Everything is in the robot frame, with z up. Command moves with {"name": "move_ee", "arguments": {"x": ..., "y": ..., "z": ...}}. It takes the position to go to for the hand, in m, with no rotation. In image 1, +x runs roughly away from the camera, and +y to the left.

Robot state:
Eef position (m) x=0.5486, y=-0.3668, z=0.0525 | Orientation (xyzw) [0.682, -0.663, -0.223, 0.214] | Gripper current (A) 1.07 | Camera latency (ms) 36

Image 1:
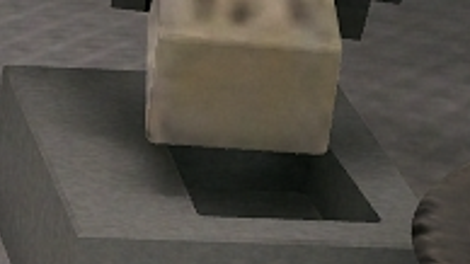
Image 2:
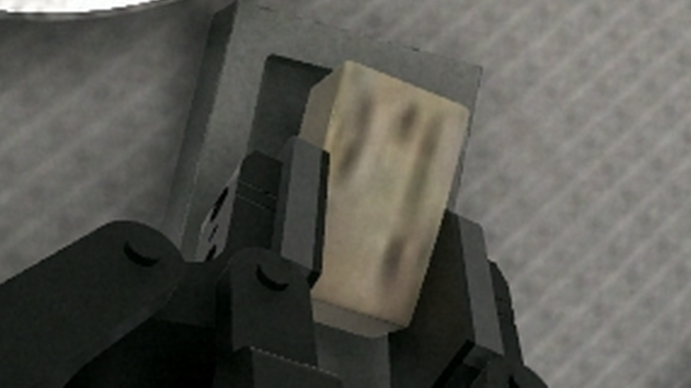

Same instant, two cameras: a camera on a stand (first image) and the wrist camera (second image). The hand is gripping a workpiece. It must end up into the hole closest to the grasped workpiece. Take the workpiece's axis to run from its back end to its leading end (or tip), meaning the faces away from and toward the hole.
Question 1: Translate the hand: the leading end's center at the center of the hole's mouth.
{"name": "move_ee", "arguments": {"x": 0.5445, "y": -0.3729, "z": 0.0400}}
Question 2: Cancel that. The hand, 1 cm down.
{"name": "move_ee", "arguments": {"x": 0.5486, "y": -0.3668, "z": 0.0425}}
